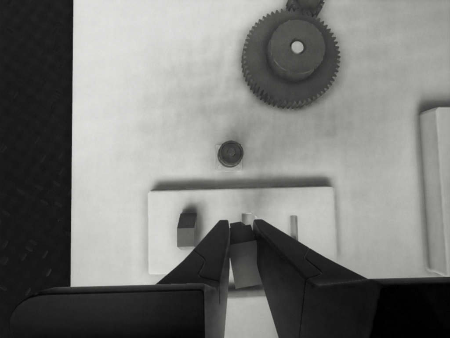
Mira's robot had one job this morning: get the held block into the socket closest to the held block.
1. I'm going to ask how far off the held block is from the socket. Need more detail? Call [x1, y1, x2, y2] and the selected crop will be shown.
[180, 180, 280, 280]
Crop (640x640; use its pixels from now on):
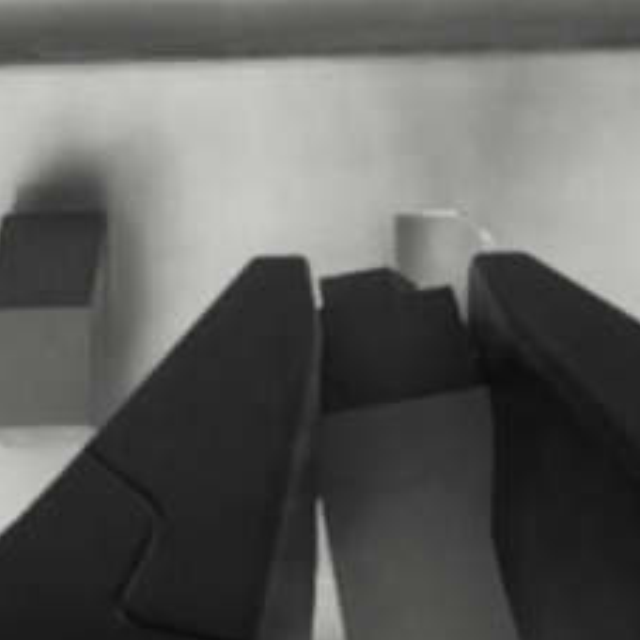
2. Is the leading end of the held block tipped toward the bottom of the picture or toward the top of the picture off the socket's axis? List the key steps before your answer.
Leading end at (380, 360)
20 mm back along its center line: (409, 494)
If it were straight, that would be at (408, 428)
The difference has a component of 68.0 px toward the bottom of the picture
At about 14.36 px/mm, that's 68.0 / 14.36 = 4.7 mm
Its rear end leans asin(4.7 / 20) = 14° that way, so its leading end points toward the top of the picture
Answer: up
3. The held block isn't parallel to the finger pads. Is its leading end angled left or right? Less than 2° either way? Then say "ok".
ok
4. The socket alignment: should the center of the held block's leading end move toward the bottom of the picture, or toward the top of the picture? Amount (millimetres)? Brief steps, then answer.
Leading end at (380, 360), socket at (446, 309)
Gap along the axis ≈ 16.9 mm
Pushed straight in, it lands at (362, 318)
Its miss has a component of 8.3 px toward the bottom of the picture
Scale that way ≈ 10.57 px/mm
Offset = 8.3 / 10.57 = 0.8 mm
Answer: 0.8 mm up
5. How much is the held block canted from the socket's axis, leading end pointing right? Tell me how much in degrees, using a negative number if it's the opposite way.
0
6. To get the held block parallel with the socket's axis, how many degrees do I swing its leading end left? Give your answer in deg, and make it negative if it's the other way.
0
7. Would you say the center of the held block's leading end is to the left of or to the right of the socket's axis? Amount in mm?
8.1 mm left
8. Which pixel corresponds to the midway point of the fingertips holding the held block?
(367, 324)
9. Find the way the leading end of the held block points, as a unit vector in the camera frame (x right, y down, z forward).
[-0.04, -0.19, 0.98]
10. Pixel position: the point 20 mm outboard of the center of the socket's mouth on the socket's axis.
(481, 359)
